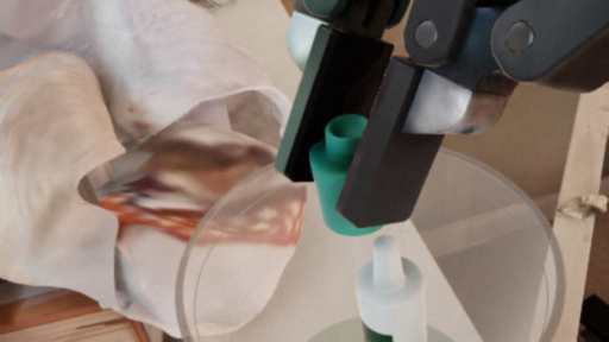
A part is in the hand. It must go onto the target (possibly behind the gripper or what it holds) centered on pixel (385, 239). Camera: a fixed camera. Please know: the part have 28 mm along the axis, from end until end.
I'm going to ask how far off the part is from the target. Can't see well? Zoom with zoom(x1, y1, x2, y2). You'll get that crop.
zoom(270, 120, 430, 280)
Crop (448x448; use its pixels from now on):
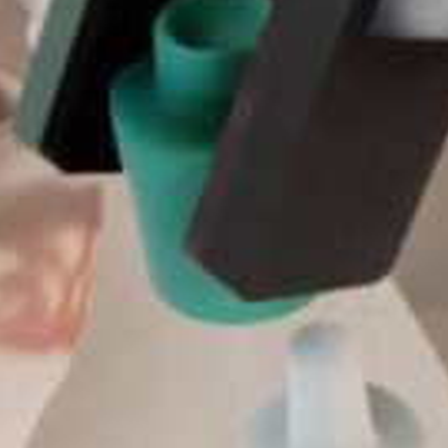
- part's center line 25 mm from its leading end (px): (219, 42)
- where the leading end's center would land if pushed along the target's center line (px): (248, 282)

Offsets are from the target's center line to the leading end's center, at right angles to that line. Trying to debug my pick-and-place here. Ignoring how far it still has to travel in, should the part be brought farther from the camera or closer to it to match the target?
Closer
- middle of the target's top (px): (321, 333)
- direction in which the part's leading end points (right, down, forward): [0.14, 0.76, 0.64]
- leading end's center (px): (245, 259)
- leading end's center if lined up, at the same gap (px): (319, 310)
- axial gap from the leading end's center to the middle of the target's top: 2.9 mm

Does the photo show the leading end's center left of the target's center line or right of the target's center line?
left

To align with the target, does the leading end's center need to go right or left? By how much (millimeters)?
right, 6.2 mm
